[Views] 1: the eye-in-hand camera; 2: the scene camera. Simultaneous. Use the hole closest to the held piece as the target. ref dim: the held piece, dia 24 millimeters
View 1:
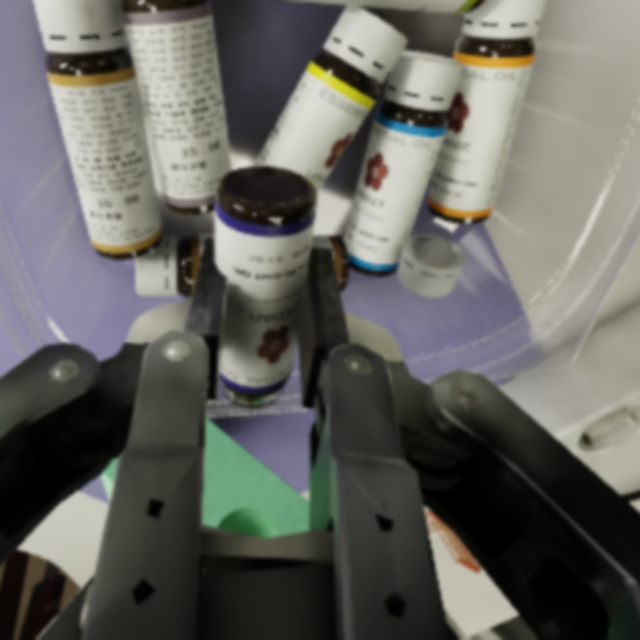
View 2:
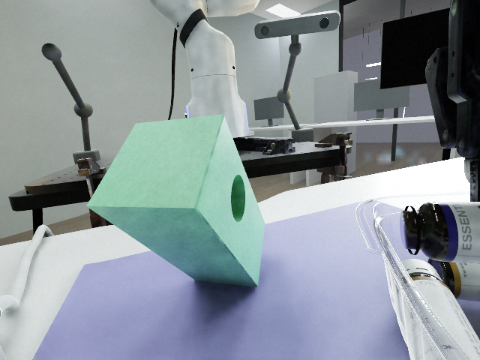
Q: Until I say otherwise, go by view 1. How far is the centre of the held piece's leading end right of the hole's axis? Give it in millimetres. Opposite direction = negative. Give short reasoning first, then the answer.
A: Leading end at [252, 384], hole at [245, 541]
Gap along the axis ≈ 75.3 mm
Pushed straight in, it lands at [255, 507]
Its miss has a component of 10.5 px right
Scale that way ≈ 2.52 px/mm
Offset = 10.5 / 2.52 = 4.2 mm
So: 4.2
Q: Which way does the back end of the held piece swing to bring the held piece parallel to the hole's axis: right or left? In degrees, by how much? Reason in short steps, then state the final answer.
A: Leading end at [252, 384]
50 mm back along its center line: [262, 256]
If it were straight, that would be at [249, 254]
The difference has a component of 12.7 px right
At about 3.9 px/mm, that's 12.7 / 3.9 = 3.3 mm
Its back end leans asin(3.3 / 50) = 4° that way, so its leading end points left
So: Left, 4 degrees
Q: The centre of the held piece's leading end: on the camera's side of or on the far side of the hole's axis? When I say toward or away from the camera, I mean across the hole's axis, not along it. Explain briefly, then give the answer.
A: View 1: leading end at [252, 384], hole at [245, 541]
View 2: leading end at [404, 229], hole at [238, 198]
Let g be the gap along the axis, d the offset away from view 1's camera, and s the offset to the right in view 1
s ≈ 4.2 mm
In view 1 it looks 41.5 mm out along the axis: 0.4 g + 0.92 d - 0.02 s = 41.5
In view 2 it looks 71.4 mm out along the axis: 0.95 g + 0.07 d - 0.3 s = 71.4
Solving: g = 75.6 mm, d = 12.3 mm
So: Far side
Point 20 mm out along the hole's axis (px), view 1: [244, 515]
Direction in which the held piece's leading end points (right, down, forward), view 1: [-0.07, 0.83, 0.56]
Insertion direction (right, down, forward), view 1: [0.00, 0.84, 0.55]
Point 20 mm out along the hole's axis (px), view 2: [276, 198]
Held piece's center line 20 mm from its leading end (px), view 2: [463, 231]
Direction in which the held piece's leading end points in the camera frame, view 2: [-0.93, 0.03, 0.36]
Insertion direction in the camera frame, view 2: [-0.95, 0.02, 0.30]
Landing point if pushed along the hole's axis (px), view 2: [237, 223]
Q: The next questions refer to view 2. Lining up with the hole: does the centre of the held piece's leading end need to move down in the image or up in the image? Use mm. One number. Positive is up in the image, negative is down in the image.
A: 13.1
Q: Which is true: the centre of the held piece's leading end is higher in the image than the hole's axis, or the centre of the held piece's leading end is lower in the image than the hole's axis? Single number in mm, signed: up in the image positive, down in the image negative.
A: -13.1
